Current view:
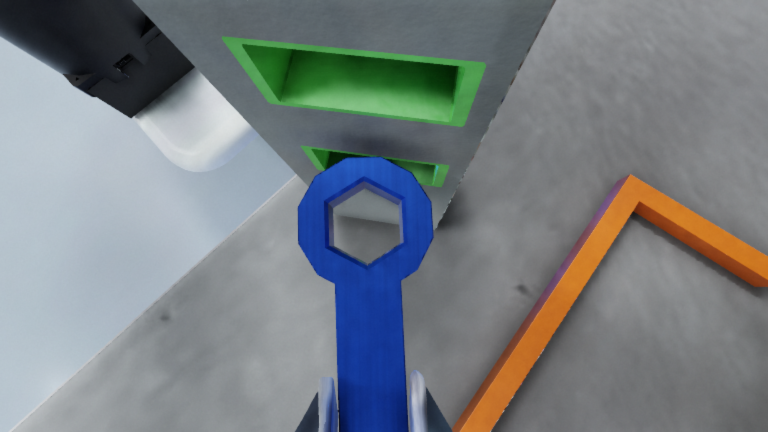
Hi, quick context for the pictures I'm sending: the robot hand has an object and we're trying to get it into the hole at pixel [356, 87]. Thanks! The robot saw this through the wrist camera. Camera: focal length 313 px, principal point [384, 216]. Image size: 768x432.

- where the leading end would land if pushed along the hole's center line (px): [367, 143]
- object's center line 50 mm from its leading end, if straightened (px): [318, 392]

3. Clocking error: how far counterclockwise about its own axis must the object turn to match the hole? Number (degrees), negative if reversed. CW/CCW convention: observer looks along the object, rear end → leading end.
6

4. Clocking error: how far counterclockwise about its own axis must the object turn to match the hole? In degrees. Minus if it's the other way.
6

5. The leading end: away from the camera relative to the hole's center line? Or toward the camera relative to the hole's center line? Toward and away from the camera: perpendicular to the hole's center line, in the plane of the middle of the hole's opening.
away

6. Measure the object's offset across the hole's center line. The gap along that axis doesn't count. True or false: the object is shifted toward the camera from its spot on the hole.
False

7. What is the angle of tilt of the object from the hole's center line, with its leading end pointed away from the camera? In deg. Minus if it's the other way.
-4

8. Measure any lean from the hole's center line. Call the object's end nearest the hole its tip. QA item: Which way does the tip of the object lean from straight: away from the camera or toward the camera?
The tip leans 4° toward the camera.
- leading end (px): [363, 162]
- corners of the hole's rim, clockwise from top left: [240, 43], [466, 66], [450, 122], [279, 101]
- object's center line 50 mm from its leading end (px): [372, 386]
